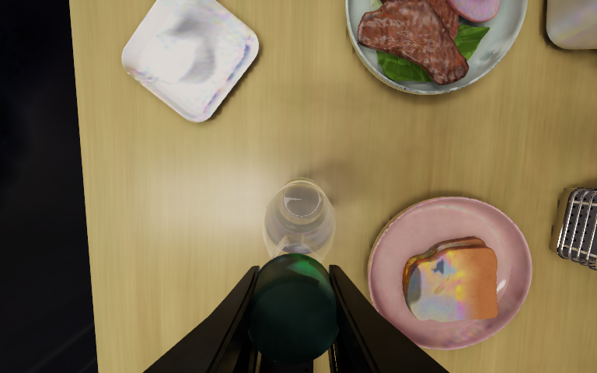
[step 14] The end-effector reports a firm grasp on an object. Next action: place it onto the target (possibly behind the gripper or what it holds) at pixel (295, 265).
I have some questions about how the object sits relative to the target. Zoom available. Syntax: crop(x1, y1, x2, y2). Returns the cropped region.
crop(230, 213, 390, 373)
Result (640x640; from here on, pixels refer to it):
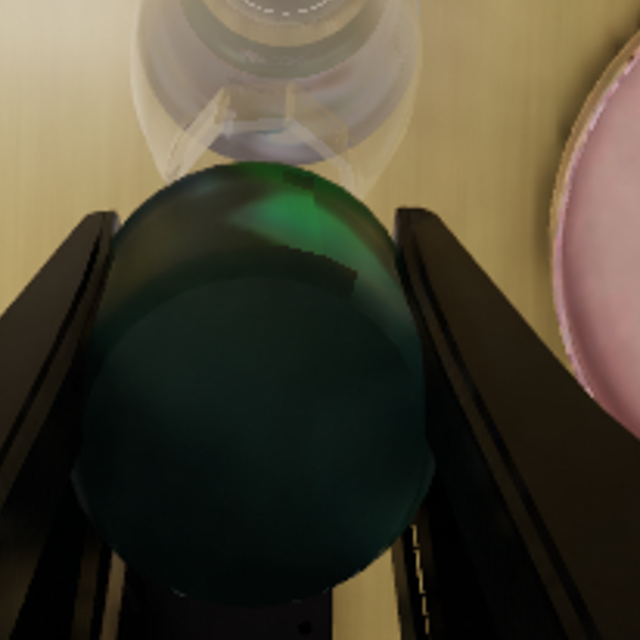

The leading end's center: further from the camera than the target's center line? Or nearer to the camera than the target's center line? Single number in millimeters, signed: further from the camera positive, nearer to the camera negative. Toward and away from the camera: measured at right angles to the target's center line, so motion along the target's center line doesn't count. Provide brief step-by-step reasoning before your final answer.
Leading end at (251, 320), target at (260, 210)
Gap along the axis ≈ 24.7 mm
Pushed straight on, it lands at (261, 209)
Its miss has a component of 0.5 px nearer to the camera
Scale that way ≈ 7.71 px/mm
Offset = 0.5 / 7.71 = 0.1 mm
Answer: -0.1

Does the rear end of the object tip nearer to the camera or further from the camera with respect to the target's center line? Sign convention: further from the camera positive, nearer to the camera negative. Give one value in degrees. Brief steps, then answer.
Leading end at (251, 320)
10 mm back along its center line: (253, 380)
If it were straight, that would be at (245, 383)
The difference has a component of 4.4 px nearer to the camera
At about 10.76 px/mm, that's 4.4 / 10.76 = 0.4 mm
Its rear end leans asin(0.4 / 10) = 2° that way, so its leading end points further from the camera
Answer: -2

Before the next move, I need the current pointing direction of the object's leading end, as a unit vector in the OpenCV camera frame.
[-0.04, -0.07, 1.00]

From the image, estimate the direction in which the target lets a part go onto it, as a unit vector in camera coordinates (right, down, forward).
[0.03, -0.10, 0.99]

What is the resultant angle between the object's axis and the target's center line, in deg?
4
